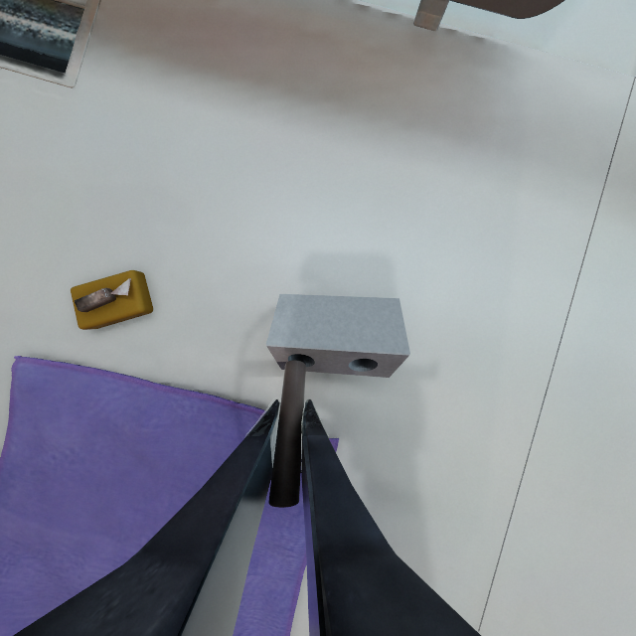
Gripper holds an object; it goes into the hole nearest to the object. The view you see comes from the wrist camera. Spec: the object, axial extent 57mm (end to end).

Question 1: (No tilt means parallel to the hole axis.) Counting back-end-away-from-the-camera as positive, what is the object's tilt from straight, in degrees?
-3 degrees
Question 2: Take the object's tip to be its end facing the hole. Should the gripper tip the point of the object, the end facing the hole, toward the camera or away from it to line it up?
Toward the camera
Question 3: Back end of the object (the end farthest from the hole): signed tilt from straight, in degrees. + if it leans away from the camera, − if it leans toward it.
-3°
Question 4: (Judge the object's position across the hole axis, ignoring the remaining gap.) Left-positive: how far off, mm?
2.8 mm
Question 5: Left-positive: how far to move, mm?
-2.8 mm
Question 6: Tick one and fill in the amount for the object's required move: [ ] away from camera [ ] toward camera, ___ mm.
Toward camera, 6.0 mm
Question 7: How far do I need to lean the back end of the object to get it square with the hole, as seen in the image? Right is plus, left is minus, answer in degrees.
-4°
